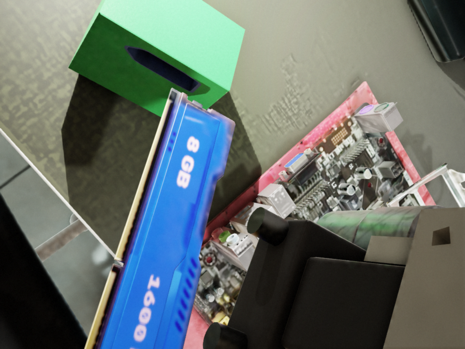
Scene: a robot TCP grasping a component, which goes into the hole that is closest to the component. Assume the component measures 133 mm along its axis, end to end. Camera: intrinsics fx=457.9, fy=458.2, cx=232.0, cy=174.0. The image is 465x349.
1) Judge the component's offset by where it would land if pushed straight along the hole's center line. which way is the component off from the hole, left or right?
right
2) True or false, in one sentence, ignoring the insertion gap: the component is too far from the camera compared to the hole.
False, it is not too far from the camera.
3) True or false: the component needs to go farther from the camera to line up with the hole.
True
